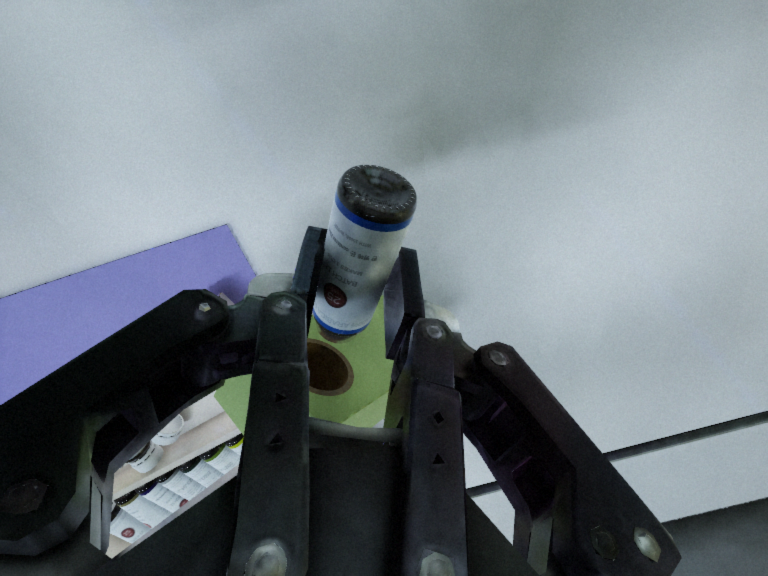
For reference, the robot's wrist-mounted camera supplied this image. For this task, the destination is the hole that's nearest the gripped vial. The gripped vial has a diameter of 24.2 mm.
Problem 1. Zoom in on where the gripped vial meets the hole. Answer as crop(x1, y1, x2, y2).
crop(180, 170, 470, 460)
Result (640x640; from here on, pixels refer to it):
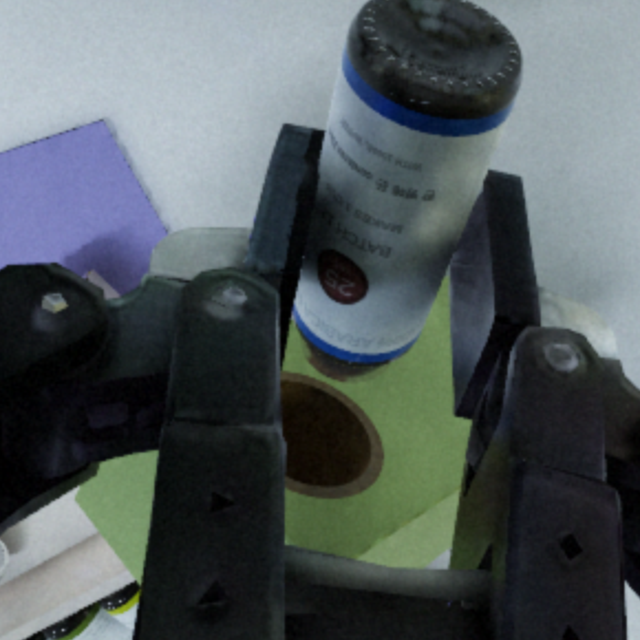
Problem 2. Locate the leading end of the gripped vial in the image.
[348, 341]
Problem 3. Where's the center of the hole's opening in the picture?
[307, 430]
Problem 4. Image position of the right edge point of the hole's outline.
[368, 464]
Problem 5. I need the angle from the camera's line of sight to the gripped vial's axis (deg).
36°
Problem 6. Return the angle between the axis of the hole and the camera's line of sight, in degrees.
51°
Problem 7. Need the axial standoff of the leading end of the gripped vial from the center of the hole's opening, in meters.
0.0239 m
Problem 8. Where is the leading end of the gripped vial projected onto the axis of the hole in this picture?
[356, 343]
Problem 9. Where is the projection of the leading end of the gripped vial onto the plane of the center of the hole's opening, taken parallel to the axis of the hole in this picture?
[299, 429]
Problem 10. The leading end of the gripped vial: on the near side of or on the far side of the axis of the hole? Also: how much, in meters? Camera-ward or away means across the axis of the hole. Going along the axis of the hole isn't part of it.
Near side, 0.0007 m
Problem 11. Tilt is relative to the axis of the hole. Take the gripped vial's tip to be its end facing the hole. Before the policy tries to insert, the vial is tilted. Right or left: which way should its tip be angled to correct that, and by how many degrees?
Left, 7 degrees
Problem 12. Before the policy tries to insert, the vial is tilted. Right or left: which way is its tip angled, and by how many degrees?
Right, 7 degrees
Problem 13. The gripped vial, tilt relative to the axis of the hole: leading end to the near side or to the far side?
Far side
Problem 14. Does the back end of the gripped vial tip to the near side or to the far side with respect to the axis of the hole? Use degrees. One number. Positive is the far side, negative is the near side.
-22
